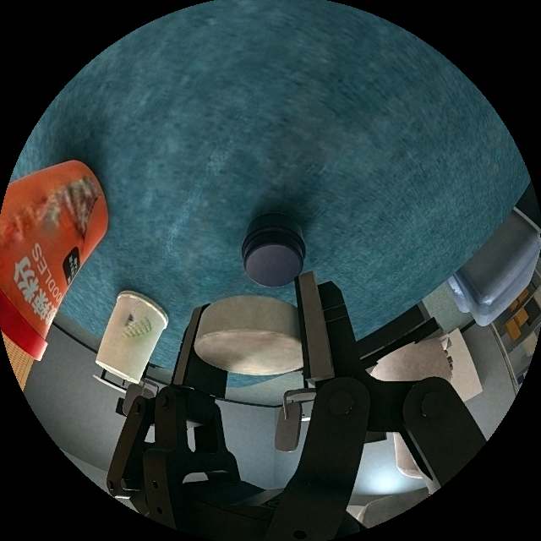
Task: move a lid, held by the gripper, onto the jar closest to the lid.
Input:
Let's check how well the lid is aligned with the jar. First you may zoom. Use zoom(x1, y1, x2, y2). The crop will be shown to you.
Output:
zoom(140, 170, 420, 450)
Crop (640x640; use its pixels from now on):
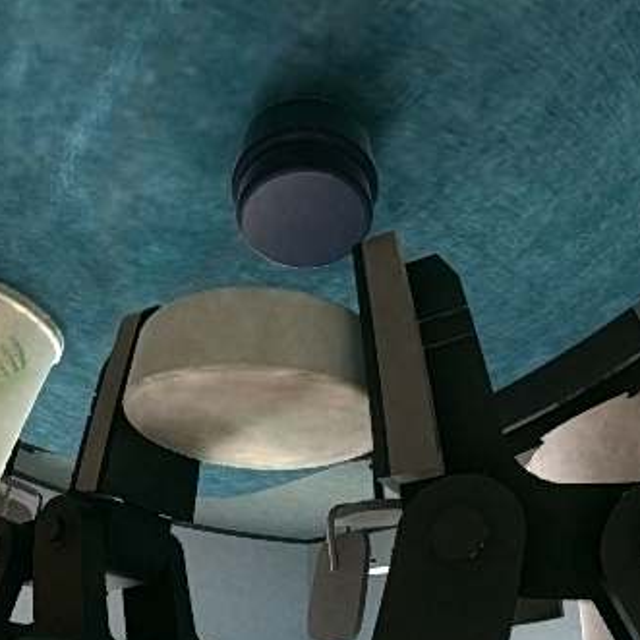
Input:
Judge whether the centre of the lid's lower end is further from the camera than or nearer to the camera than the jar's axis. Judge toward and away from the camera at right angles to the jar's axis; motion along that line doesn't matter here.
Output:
nearer
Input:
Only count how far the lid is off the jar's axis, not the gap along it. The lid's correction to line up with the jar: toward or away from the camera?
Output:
Away
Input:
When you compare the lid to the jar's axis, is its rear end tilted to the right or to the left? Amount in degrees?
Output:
right, 0.5 degrees
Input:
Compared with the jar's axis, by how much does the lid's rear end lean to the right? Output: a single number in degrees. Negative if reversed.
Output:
0.5
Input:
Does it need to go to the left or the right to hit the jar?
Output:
right
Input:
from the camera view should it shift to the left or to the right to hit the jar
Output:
to the right
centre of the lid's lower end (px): [261, 363]
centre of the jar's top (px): [304, 224]
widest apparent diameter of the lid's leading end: 247 px
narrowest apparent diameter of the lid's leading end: 127 px
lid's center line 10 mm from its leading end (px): [258, 419]
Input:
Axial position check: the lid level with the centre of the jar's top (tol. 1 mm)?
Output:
no
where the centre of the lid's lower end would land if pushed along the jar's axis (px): [275, 193]
